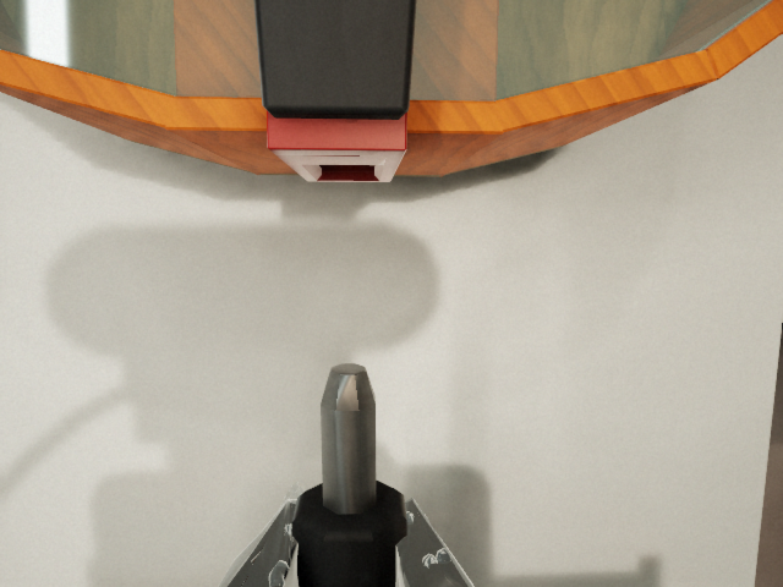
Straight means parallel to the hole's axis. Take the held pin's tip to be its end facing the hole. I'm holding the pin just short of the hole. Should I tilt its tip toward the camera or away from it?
Away from the camera.
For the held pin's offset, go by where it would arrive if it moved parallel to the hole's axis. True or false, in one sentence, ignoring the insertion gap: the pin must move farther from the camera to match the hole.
True, it must move farther from the camera.
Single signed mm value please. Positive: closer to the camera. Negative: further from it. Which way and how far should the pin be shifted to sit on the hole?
-12
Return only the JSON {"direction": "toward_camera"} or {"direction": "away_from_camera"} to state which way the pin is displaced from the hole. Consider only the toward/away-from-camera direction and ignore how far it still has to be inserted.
{"direction": "toward_camera"}
